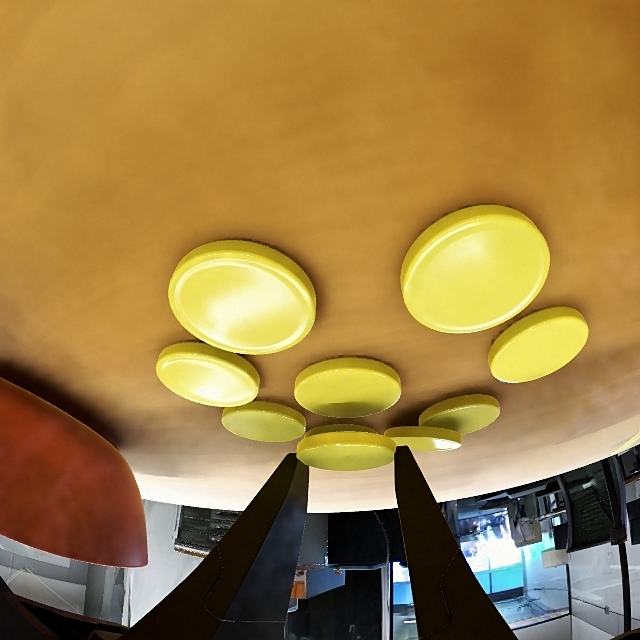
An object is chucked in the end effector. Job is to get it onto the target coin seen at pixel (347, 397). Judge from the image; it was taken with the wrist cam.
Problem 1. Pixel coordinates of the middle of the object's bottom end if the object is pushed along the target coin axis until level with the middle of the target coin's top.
(346, 417)

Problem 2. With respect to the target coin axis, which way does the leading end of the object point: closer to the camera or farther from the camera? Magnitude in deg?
0 degrees

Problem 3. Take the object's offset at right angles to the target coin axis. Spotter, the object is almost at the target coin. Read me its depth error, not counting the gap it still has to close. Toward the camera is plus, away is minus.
-13 mm

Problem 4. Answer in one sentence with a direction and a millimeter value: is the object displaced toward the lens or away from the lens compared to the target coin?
It is displaced 13 mm away from the lens.

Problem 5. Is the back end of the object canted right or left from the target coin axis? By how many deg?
Left, 1 degree

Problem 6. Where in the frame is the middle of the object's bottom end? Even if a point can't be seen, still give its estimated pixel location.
(346, 447)
